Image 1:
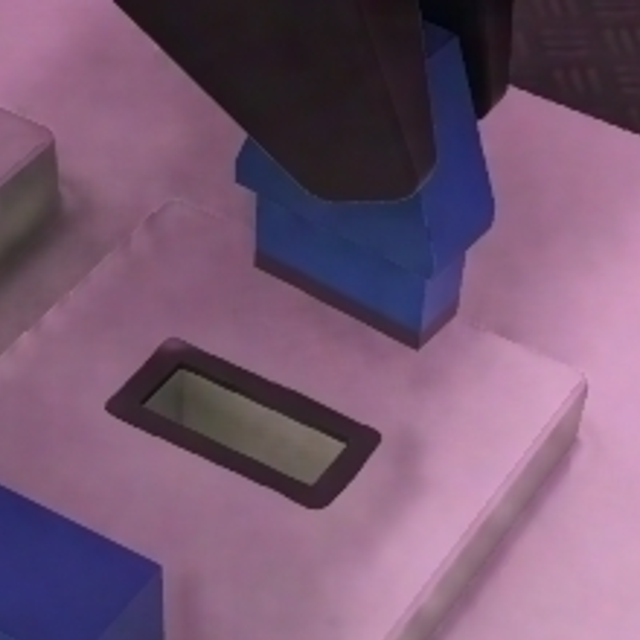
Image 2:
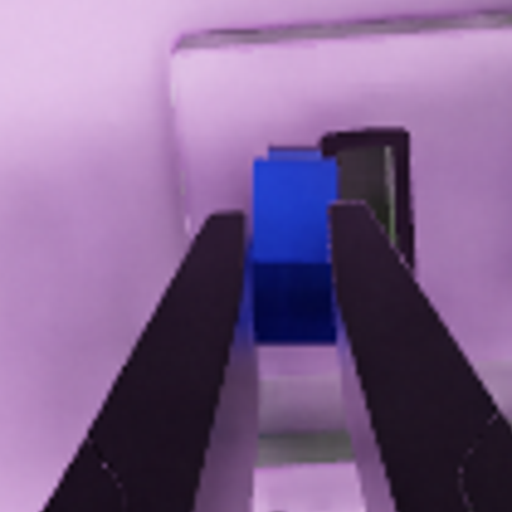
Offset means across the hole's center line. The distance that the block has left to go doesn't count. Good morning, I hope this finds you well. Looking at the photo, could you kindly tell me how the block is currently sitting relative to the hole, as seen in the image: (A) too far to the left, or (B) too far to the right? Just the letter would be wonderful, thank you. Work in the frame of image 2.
A

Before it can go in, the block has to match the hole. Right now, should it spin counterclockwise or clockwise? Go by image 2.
counterclockwise

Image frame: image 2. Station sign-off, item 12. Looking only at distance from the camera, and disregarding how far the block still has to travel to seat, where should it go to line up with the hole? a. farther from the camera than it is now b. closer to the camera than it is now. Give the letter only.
a

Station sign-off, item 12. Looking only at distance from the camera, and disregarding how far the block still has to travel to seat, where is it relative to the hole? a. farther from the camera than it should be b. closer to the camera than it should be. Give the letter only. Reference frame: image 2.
b

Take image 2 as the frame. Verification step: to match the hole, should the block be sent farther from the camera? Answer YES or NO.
YES

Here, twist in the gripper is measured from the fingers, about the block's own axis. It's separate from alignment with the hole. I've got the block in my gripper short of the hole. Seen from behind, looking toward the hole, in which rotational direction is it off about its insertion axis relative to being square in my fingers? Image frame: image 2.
Clockwise

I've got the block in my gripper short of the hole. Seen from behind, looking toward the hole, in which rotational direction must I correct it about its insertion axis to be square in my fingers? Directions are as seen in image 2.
Counter-clockwise

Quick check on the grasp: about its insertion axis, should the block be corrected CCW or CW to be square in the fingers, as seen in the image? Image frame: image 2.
CCW
